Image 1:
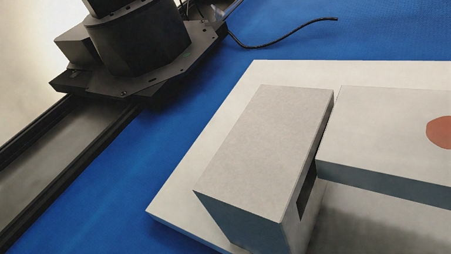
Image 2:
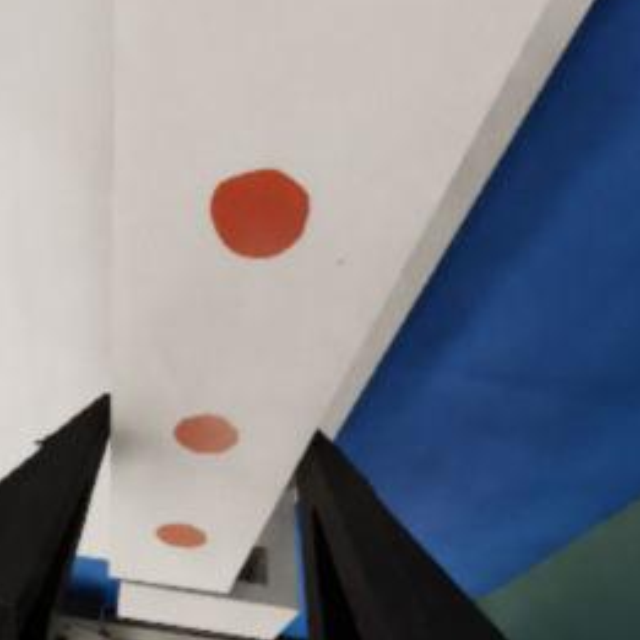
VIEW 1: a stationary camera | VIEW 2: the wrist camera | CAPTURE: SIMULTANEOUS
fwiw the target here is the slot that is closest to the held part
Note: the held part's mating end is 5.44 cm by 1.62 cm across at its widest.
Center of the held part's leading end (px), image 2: x=170, y=568

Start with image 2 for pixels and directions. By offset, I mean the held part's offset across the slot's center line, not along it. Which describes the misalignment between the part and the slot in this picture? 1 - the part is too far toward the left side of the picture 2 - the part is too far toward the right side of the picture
1
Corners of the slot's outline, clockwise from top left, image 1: x=329, y=115, x=330, y=138, x=300, y=221, x=295, y=202
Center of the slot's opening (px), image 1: x=315, y=165
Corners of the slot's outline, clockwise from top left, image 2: x=153, y=529, x=267, y=548, x=267, y=585, x=147, y=566
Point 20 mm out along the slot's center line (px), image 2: x=217, y=537
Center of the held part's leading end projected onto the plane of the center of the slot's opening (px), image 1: x=324, y=127
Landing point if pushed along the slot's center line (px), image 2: x=169, y=571
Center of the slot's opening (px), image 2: x=209, y=556

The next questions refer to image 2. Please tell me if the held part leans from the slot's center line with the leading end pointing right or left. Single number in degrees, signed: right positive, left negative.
0.6
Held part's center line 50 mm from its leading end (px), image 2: x=184, y=515
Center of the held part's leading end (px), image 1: x=329, y=128

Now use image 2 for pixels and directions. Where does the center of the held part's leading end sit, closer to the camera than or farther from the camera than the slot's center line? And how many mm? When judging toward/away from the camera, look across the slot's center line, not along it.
Closer, 14.3 mm

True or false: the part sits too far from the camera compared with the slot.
False
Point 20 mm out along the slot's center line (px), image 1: x=357, y=174
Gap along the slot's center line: 2.8 mm

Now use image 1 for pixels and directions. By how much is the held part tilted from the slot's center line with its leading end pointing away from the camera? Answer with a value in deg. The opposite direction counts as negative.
-0.1
